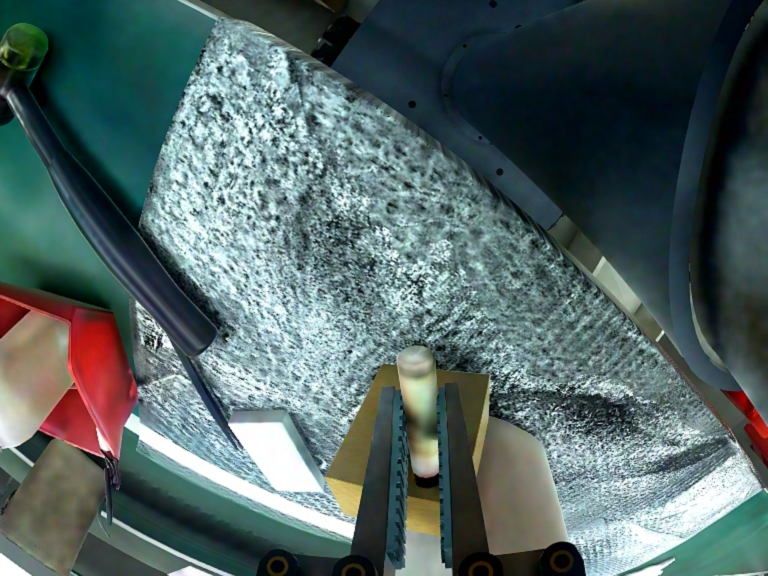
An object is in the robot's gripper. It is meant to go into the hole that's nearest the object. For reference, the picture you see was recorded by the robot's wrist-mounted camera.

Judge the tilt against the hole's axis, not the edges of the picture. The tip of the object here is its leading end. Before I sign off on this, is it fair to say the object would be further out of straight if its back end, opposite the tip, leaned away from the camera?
Yes

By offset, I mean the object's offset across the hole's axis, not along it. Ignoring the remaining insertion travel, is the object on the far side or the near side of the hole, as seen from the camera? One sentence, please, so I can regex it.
It is on the far side.
